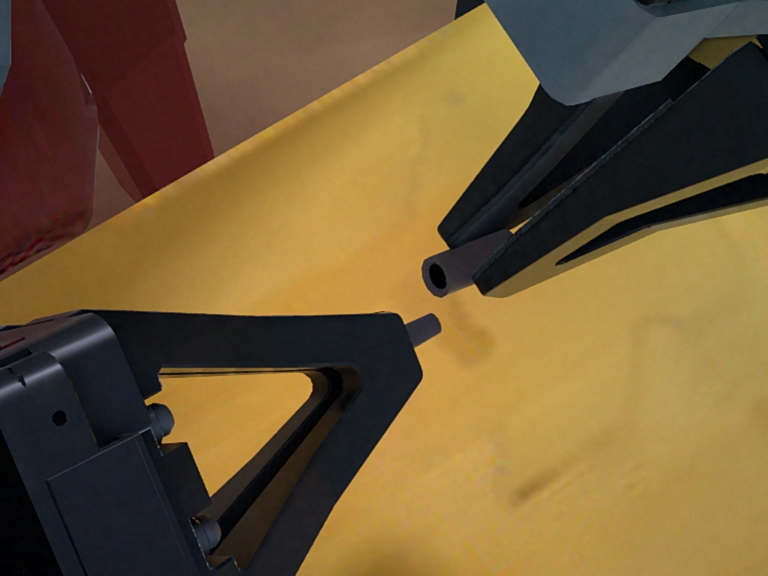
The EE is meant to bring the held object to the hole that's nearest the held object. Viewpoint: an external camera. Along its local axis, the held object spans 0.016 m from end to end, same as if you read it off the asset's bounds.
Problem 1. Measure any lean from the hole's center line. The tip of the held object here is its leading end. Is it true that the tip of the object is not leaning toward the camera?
No
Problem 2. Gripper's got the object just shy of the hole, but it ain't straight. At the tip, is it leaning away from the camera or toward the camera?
Toward
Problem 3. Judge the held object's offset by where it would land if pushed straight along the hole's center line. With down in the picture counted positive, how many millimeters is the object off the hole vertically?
8.3 mm
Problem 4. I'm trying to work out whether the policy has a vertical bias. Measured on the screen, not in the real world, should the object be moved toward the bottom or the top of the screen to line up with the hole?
Top
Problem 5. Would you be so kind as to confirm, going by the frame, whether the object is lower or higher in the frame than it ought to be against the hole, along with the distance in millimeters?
Lower, 8.3 mm
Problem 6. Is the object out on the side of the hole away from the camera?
Yes
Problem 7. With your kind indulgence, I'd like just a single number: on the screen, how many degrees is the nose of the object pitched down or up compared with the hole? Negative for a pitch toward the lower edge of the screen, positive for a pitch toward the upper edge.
+5.2°
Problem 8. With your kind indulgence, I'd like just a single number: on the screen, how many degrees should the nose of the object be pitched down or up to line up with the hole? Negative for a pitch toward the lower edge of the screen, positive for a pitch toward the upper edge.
-5.2°
